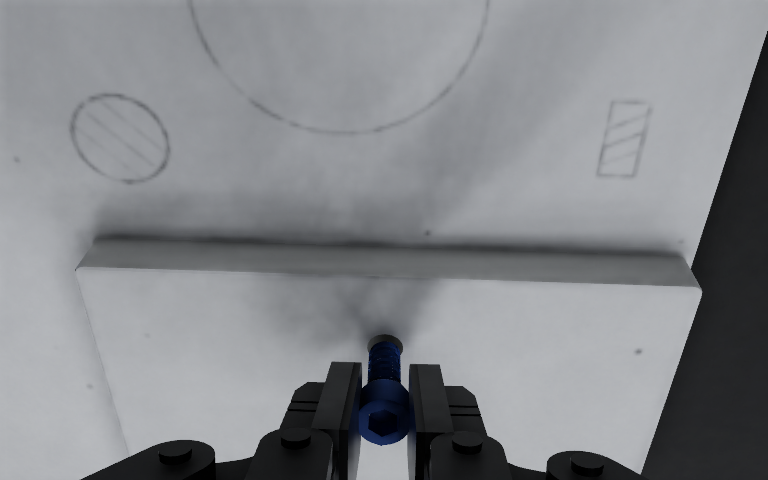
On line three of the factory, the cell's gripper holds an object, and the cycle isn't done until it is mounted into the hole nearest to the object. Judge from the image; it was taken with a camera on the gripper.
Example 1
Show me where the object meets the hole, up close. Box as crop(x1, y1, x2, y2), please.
crop(280, 310, 440, 470)
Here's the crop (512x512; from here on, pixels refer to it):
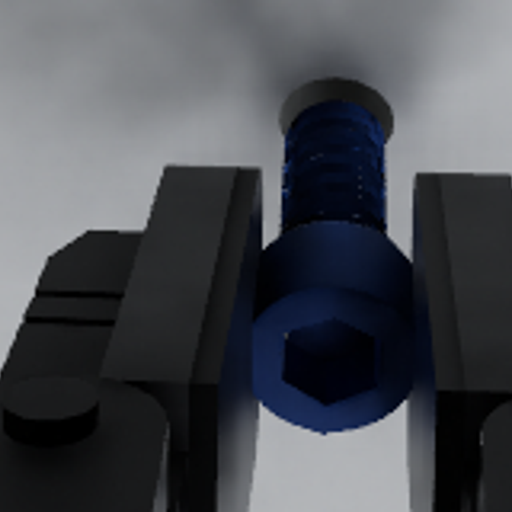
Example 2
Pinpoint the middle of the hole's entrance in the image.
(336, 122)
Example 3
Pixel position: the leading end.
(335, 139)
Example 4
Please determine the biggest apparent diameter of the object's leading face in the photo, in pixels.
101 px
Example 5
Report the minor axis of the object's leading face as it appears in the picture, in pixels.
85 px
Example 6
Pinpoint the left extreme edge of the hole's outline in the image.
(279, 119)
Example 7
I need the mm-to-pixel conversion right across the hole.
12.5
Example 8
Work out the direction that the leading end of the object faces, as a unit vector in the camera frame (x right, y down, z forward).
[0.01, -0.39, 0.92]
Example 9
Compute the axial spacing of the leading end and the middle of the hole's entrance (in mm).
1.9 mm
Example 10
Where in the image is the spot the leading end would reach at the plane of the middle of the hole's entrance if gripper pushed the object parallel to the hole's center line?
(335, 122)
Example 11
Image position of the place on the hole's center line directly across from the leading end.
(335, 138)
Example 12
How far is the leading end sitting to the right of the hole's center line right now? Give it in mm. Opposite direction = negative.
0.0
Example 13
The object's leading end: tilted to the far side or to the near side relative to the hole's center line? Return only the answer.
far side
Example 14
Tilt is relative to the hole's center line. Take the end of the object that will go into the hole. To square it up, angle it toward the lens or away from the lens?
Toward the lens
